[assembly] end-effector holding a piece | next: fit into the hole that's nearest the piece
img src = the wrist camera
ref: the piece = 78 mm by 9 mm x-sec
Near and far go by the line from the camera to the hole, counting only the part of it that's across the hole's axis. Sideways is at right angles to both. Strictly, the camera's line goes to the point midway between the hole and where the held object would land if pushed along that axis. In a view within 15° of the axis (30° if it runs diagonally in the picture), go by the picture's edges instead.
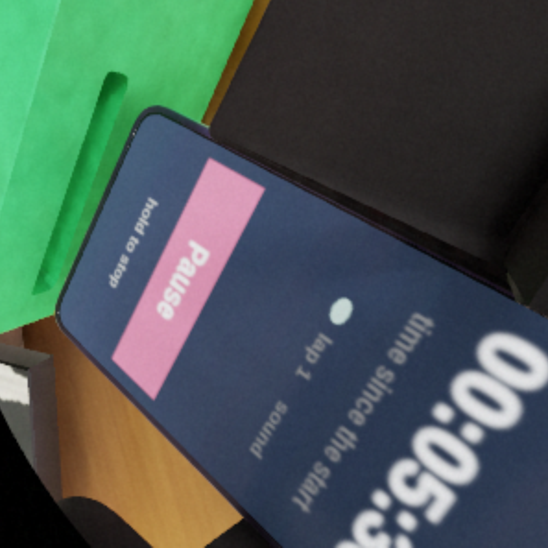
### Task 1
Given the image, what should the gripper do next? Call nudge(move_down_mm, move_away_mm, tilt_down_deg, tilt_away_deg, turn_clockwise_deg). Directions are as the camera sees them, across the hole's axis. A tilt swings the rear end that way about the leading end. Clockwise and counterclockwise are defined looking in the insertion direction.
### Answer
nudge(-0.2, -5.4, 2, 1, -8)
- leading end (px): [100, 214]
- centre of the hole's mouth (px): [77, 193]
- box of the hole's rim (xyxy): [31, 71, 127, 294]
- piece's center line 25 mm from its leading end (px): [158, 257]
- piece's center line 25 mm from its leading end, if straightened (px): [156, 260]
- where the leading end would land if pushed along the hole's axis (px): [85, 200]
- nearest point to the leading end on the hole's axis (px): [93, 207]
